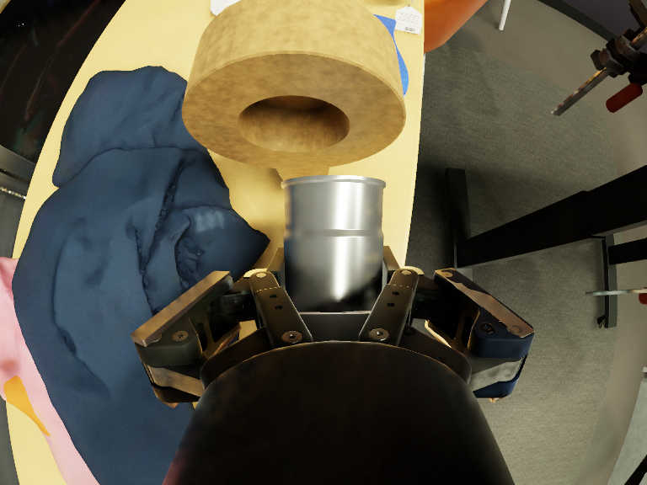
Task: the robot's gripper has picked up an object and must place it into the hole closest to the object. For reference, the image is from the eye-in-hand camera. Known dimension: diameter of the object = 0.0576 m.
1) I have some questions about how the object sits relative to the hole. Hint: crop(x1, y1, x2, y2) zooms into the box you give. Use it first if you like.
crop(190, 40, 510, 360)
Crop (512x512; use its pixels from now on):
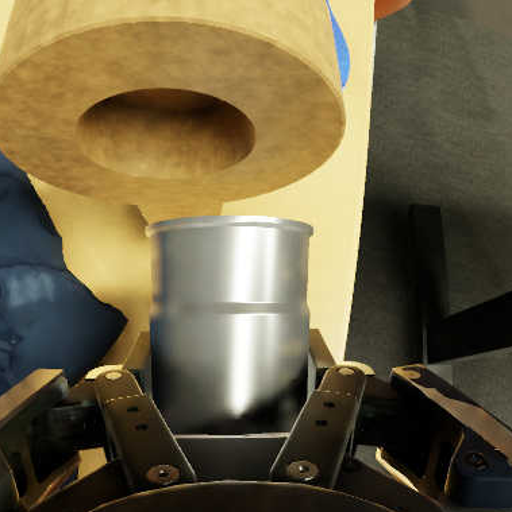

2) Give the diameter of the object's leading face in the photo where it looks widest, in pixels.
168

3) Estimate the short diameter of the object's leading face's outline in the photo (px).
24

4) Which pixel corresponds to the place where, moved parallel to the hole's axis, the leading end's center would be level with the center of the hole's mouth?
[228, 169]

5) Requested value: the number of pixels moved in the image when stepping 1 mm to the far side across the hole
1.5

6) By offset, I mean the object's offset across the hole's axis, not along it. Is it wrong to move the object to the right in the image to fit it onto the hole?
Yes

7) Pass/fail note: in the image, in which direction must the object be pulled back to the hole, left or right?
Left

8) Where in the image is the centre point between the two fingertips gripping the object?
[228, 352]

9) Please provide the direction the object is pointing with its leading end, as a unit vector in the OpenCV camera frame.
[0.00, -1.00, -0.05]

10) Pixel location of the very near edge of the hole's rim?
[159, 88]

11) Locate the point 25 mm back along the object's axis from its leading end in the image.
[229, 301]

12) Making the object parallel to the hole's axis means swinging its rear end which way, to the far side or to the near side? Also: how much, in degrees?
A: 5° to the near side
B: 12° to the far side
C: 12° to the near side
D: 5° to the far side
C

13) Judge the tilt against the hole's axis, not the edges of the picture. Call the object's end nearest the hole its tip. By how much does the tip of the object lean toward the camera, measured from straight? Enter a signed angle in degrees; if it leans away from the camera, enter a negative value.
12°

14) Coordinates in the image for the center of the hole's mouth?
[164, 140]

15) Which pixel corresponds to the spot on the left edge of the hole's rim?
[76, 143]

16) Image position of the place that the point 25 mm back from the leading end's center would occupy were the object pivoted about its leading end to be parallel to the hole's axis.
[230, 300]

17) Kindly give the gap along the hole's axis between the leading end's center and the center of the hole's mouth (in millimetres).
23.2

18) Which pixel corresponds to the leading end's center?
[229, 229]

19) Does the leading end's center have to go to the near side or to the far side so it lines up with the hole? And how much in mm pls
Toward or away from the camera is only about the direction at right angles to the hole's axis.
20.7 mm to the near side
